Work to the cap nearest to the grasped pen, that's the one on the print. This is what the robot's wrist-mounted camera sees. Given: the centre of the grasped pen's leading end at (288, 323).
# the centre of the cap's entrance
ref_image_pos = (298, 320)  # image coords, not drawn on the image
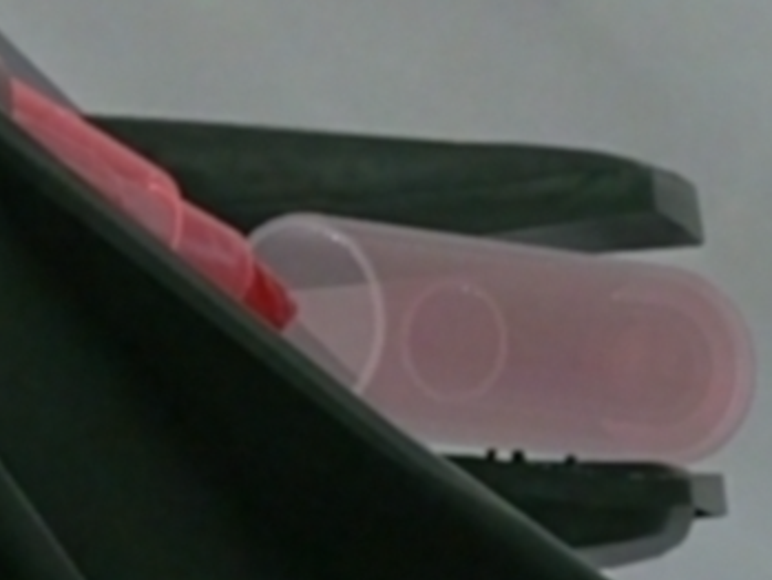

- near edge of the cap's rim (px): (375, 330)
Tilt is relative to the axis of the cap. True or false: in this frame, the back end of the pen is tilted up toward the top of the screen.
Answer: True
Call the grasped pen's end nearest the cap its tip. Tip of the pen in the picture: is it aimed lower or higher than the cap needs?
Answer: lower
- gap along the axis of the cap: 0.38 cm
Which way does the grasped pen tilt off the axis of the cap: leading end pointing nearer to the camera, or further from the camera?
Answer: nearer
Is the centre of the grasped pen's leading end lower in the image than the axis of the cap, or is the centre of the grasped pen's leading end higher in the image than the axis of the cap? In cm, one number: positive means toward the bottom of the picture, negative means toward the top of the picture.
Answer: 0.03
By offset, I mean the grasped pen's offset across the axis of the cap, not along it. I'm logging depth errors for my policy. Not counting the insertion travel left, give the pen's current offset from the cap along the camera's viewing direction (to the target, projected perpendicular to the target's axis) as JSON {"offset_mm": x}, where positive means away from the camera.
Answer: {"offset_mm": -2.2}
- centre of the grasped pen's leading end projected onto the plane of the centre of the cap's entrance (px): (328, 328)
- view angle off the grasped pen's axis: 49.5 degrees
